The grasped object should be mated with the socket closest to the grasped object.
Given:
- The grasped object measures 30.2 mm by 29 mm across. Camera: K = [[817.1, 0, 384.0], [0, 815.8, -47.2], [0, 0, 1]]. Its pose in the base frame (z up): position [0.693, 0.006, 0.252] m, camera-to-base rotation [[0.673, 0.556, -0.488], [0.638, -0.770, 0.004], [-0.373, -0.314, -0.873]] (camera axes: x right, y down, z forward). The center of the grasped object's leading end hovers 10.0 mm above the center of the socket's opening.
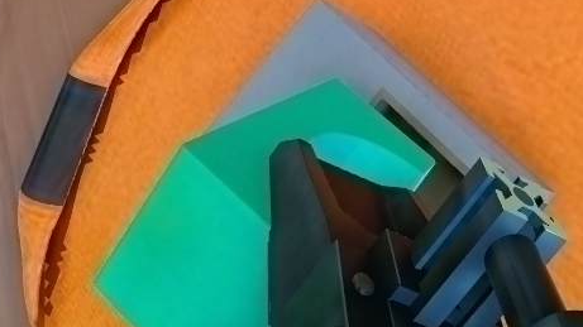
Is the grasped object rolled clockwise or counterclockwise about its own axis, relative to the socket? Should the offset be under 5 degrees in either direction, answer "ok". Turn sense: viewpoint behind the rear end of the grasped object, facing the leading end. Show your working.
Across its leading end, its midline runs from [300, 127] to [398, 212]
Matched to the socket, that would run from [300, 127] to [398, 213]
So it's rolled about 0°
=> ok

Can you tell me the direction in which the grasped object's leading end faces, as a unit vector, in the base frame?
[-0.24, 0.25, -0.94]

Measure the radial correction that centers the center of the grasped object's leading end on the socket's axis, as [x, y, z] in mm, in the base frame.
[5.9, -0.2, 0.0]

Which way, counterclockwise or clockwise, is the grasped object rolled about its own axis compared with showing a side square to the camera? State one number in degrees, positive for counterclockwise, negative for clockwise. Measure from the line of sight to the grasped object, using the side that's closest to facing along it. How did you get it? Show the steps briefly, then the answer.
Across its leading end, its midline runs from [300, 127] to [398, 212]
Square to the camera, that would run from [311, 115] to [386, 224]
So it's rolled about 17° counterclockwise
=> 17

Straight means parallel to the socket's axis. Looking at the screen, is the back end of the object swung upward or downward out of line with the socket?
downward

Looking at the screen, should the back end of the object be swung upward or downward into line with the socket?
upward

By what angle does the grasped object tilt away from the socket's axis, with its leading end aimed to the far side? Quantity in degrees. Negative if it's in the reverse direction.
4

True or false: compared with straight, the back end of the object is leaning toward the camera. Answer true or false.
true

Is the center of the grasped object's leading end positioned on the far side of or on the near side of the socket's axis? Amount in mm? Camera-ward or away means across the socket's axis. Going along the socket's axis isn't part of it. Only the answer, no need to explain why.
Far side, 4.8 mm

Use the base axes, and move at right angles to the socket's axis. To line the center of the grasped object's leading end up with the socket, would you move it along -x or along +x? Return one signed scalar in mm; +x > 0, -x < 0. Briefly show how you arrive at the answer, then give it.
Move toward the bottom of the picture ≈ 3.3 mm, along [0.54, -0.84, 0.00]
Move to the far side ≈ -4.8 mm, along [-0.84, -0.54, 0.00]
x: 3.3 × 0.54 + -4.8 × -0.84 = 5.8 mm
=> 5.8

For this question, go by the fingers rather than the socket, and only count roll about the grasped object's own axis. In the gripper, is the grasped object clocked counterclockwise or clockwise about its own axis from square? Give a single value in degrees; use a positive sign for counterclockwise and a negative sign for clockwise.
1
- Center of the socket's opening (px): [382, 190]
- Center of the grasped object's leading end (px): [348, 169]
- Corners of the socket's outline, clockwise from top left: [382, 97], [472, 183], [383, 291], [299, 197]
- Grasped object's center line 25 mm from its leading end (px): [298, 205]
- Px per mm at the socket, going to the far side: 4.0
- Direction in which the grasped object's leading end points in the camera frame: [0.34, -0.03, 0.94]
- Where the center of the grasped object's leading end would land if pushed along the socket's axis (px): [366, 172]
